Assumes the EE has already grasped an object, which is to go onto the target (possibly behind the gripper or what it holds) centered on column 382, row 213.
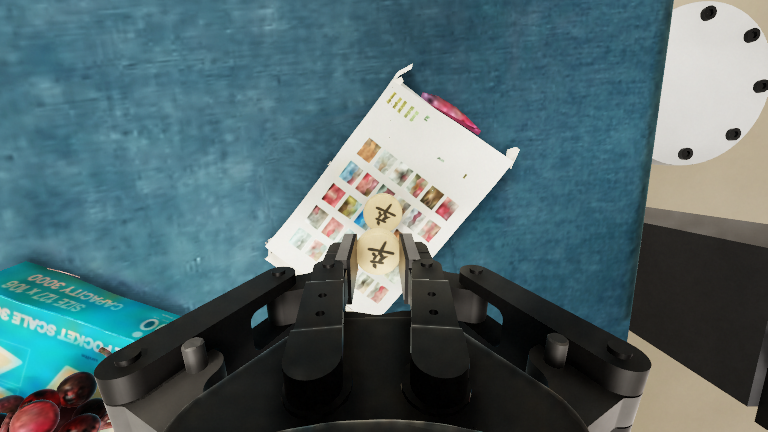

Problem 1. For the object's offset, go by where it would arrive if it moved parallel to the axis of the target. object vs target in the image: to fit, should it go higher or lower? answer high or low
high
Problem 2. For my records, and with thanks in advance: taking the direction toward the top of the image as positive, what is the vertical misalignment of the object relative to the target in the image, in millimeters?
-16.7 mm
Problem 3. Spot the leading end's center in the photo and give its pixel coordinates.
(378, 248)
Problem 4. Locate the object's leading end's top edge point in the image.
(378, 227)
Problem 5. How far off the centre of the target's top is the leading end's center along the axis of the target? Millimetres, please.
Unclear from nearly end-on: about 6 to 26 mm. A side view would help.
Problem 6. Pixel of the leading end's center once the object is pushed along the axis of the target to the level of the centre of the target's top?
(378, 239)
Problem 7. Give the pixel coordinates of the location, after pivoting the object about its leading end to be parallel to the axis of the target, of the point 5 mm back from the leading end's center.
(378, 250)
